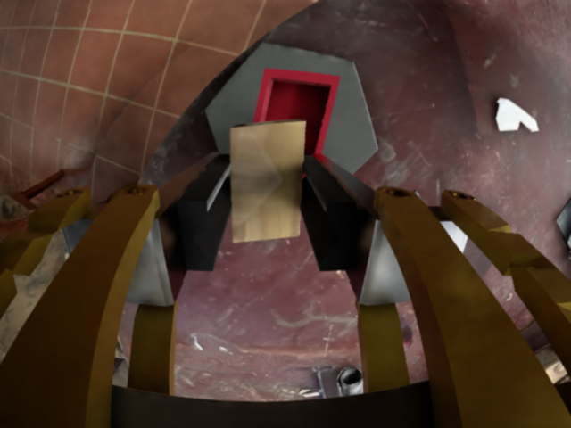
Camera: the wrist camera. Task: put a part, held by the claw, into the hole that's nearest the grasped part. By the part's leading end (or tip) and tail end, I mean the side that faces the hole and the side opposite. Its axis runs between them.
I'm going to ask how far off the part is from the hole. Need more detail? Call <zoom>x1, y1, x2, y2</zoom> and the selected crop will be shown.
<zoom>150, 0, 400, 250</zoom>
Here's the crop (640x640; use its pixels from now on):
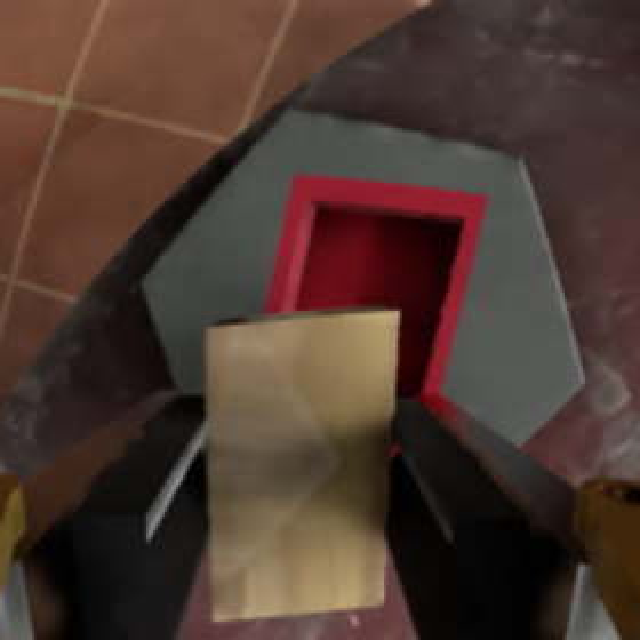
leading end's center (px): (298, 437)
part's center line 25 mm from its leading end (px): (298, 469)
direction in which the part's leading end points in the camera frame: [-0.07, -0.36, 0.93]
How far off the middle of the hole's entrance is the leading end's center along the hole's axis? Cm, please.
Unclear when looking along the axis: probably 1.70 to 3.40 cm. A side view would settle it.
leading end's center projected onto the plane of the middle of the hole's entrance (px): (317, 413)
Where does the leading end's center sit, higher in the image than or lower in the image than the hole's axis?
lower
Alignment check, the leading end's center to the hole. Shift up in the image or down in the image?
up
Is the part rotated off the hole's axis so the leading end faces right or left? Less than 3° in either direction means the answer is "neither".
left
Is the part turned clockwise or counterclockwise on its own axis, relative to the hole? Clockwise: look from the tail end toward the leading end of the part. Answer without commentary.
counterclockwise
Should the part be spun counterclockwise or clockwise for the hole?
Clockwise
